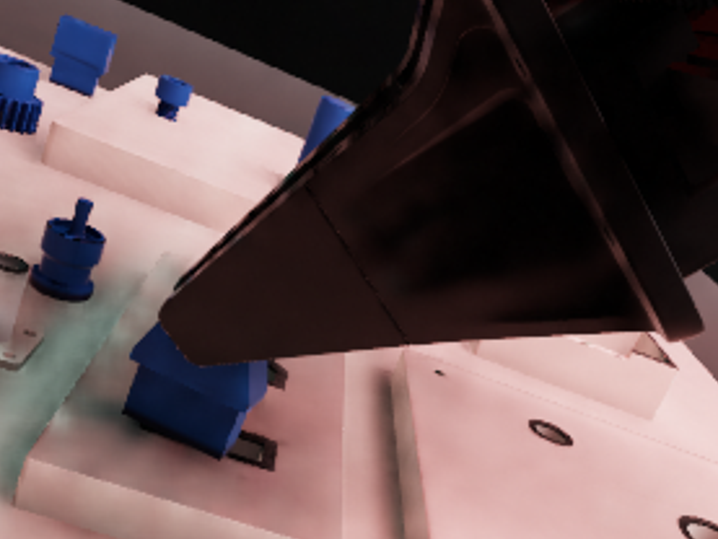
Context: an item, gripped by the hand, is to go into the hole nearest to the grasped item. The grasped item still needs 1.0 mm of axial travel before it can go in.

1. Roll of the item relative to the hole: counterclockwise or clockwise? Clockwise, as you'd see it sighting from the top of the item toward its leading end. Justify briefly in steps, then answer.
Across its leading end, its midline runs from (130, 407) to (226, 454)
Matched to the hole, that would run from (125, 412) to (230, 448)
So it's rolled about 15° clockwise
=> clockwise

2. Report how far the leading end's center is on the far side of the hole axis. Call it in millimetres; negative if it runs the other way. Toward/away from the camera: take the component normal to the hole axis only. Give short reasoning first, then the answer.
Leading end at (178, 430), hole at (209, 435)
Gap along the axis ≈ 1.0 mm
Pushed straight in, it lands at (176, 436)
Its miss has a component of 11.3 px closer to the camera
Scale that way ≈ 2.66 px/mm
Offset = 11.3 / 2.66 = 4.2 mm
=> -4.2

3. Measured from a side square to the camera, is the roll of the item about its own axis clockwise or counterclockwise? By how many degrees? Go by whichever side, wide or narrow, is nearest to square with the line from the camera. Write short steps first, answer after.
Across its leading end, its midline runs from (130, 407) to (226, 454)
Square to the camera, that would run from (125, 412) to (230, 448)
So it's rolled about 15° clockwise
=> clockwise, 15°

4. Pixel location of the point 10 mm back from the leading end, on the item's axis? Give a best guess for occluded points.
(197, 380)

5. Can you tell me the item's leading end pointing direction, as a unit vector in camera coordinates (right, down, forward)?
[-0.41, 0.86, 0.31]

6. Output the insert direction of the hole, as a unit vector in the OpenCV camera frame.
[-0.40, 0.86, 0.32]

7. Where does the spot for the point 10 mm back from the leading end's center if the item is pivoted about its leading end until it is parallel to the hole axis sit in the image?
(196, 380)
